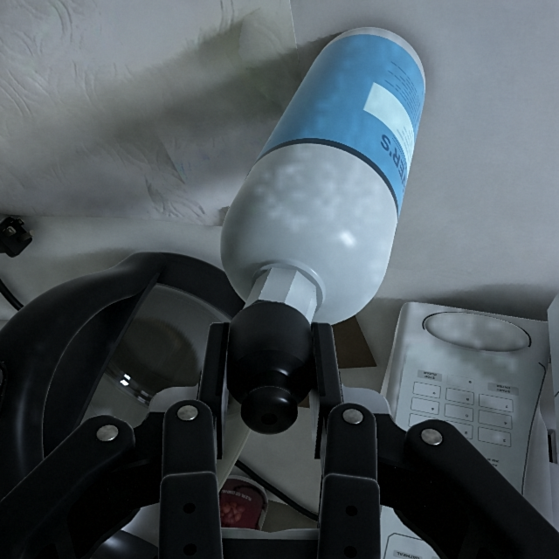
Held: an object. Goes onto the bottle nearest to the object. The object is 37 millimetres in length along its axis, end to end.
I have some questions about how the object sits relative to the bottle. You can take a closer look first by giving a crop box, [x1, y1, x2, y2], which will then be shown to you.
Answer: [160, 230, 380, 450]
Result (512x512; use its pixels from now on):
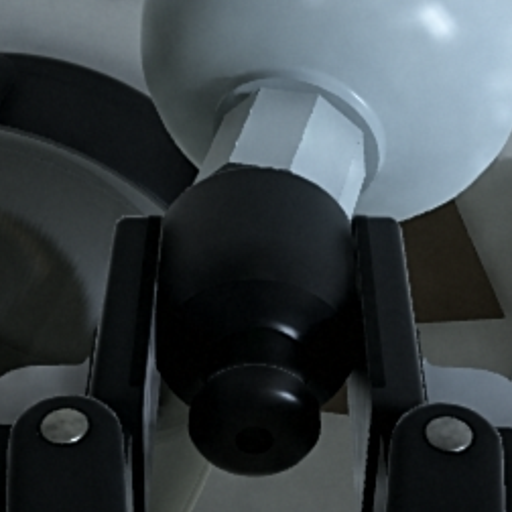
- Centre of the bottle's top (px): x=265, y=220
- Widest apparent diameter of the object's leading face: 199 px
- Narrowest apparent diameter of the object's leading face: 157 px
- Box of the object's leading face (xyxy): [156, 163, 355, 320]
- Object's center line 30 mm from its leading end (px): x=254, y=399
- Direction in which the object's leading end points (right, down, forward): [-0.01, -0.54, 0.84]
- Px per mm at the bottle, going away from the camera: 4.7
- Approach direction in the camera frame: [0.27, -0.65, 0.71]
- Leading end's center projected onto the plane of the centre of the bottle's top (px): x=265, y=220
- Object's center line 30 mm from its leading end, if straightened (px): x=187, y=419
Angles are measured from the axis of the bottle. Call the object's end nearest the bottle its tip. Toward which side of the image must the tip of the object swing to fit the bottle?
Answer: Right
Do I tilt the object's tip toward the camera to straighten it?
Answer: Yes.
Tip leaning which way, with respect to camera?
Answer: Away from the camera.
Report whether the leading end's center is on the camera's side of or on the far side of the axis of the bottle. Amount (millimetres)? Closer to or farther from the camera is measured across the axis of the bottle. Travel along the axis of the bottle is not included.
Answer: 0 mm
